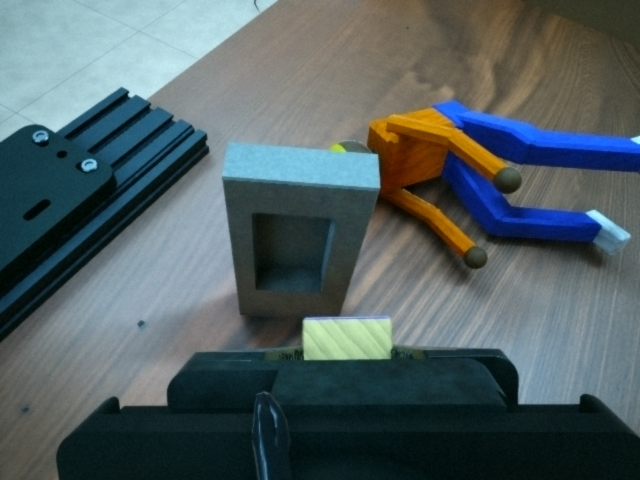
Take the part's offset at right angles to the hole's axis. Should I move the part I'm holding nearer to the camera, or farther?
I should move it nearer.

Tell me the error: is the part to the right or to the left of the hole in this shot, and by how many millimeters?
To the right, 25.6 millimeters

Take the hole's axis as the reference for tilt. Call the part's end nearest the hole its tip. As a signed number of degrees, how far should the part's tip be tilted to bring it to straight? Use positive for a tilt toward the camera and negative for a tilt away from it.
-8°

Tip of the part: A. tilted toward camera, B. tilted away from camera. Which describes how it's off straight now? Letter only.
A
